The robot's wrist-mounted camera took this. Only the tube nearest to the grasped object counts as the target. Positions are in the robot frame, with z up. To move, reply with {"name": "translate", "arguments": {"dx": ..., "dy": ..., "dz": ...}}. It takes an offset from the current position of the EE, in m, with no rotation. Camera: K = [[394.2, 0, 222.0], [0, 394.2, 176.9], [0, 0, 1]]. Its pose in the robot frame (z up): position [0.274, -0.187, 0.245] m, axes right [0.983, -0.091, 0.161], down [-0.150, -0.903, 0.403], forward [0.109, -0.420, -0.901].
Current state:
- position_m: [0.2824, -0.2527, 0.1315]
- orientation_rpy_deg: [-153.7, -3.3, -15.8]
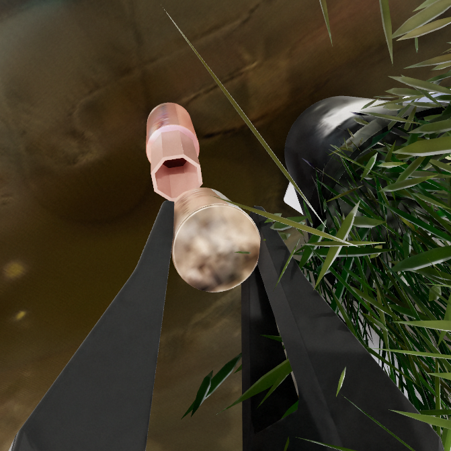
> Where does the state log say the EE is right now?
[0.2824, -0.2527, 0.1315]
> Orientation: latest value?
[-153.7, -3.3, -15.8]
